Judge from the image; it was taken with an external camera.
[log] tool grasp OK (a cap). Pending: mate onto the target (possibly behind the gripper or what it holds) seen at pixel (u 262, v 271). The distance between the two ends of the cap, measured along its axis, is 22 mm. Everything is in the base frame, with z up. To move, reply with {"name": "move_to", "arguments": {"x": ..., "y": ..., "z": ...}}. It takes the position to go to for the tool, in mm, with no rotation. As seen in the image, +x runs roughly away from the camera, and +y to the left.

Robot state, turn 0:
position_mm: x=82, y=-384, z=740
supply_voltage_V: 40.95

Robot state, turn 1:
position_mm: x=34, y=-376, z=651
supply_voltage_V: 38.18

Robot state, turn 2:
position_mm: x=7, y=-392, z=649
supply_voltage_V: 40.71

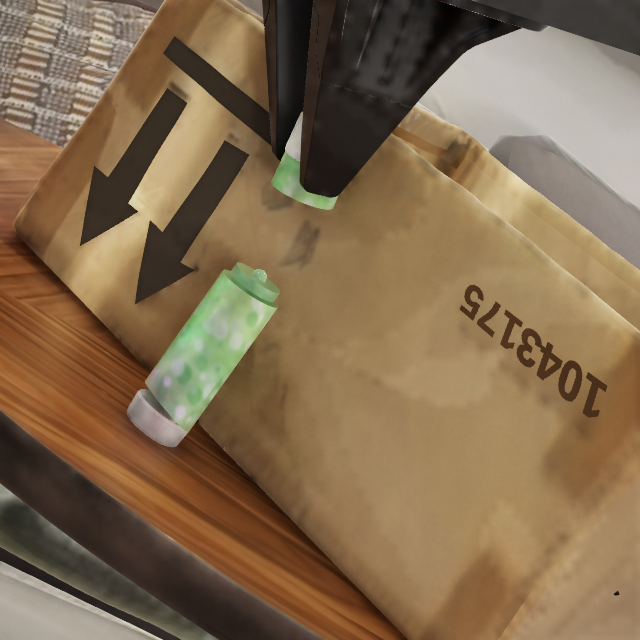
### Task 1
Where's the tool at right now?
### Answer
x=7, y=-392, z=649
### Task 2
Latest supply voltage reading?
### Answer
40.71 V
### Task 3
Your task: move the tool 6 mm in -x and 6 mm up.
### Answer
{"name": "move_to", "arguments": {"x": 1, "y": -392, "z": 655}}
